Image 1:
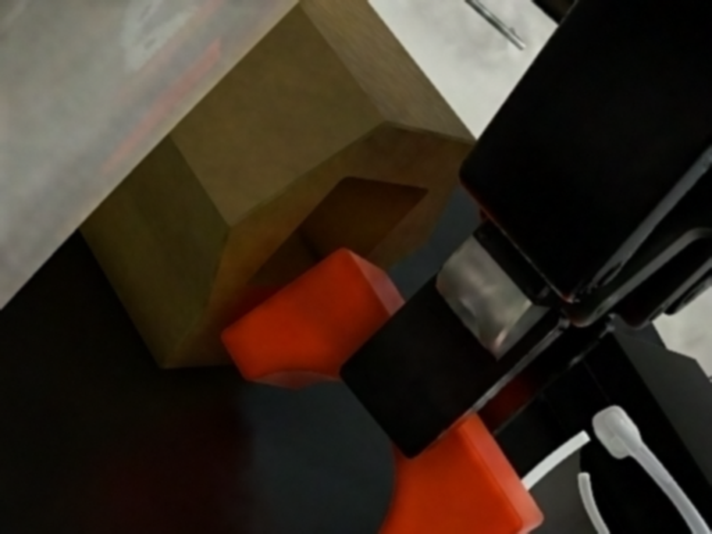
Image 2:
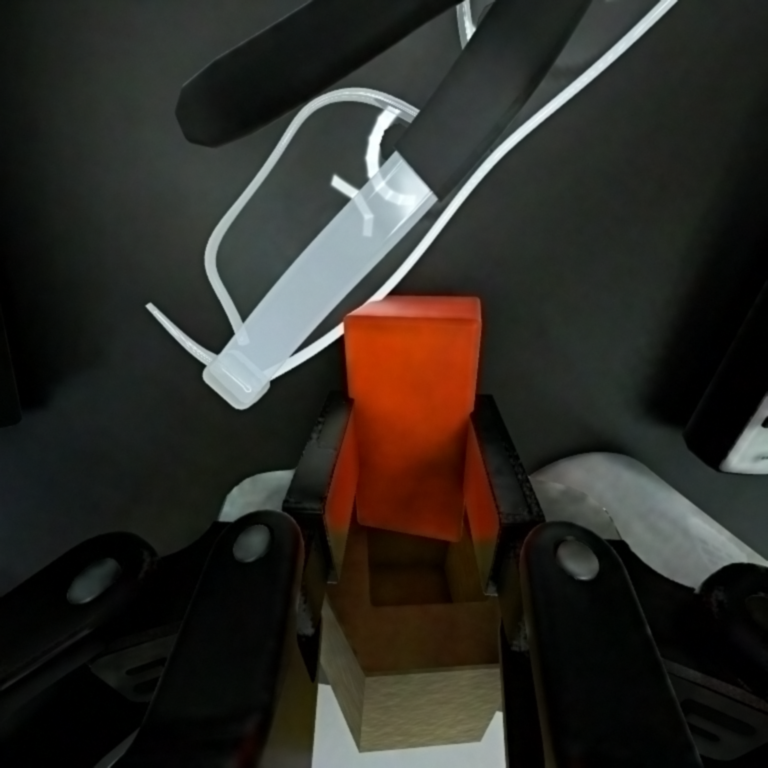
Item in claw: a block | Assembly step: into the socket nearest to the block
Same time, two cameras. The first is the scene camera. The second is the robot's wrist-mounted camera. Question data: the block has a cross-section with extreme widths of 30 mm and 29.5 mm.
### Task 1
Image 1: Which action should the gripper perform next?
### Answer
Tilt the block's back end 6.3° closer to the camera, pivoting on its leading end. Roll it 18.9° counterclockwise, as seen from its back end. Shift the block 13.0 mm right and 6.5 mm closer to the camera. Then guide it straight in.
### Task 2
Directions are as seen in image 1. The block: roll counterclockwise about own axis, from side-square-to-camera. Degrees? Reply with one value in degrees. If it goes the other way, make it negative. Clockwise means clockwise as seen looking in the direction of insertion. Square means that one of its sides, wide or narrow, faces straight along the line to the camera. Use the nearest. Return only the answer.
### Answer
11.8
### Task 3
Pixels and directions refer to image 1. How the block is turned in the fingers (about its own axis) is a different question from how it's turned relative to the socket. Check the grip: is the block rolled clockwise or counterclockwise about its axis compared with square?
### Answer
Clockwise
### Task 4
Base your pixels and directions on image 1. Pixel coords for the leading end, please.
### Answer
(304, 299)
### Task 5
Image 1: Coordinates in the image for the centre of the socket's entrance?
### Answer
(340, 236)
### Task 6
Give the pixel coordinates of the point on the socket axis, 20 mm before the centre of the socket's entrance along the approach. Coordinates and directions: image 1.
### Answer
(394, 314)
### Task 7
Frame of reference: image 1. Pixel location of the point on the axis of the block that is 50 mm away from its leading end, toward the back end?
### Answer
(437, 515)
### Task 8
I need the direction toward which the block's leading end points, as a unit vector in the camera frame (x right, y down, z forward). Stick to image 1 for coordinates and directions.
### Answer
[-0.52, -0.81, 0.29]
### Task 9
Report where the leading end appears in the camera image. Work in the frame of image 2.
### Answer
(415, 498)
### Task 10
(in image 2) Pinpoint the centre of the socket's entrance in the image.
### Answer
(420, 547)
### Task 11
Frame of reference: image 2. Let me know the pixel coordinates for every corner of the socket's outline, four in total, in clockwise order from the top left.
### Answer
(365, 505), (457, 504), (491, 601), (369, 607)
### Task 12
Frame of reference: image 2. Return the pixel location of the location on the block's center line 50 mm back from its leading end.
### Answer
(418, 348)
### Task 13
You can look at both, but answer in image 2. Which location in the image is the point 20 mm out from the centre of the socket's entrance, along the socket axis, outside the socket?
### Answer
(429, 496)
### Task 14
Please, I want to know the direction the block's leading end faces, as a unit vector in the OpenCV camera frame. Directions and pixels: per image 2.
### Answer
[0.02, 0.92, 0.40]
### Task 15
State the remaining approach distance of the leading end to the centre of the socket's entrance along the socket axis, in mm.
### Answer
4.1 mm
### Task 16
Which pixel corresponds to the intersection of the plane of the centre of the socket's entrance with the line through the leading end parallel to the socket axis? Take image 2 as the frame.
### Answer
(414, 507)
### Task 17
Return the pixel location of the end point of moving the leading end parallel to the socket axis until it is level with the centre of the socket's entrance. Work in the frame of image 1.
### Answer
(293, 283)
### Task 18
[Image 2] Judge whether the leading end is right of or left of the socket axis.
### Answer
Left
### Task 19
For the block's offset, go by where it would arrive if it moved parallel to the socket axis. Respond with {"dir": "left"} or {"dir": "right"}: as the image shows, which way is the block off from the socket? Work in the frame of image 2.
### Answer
{"dir": "left"}
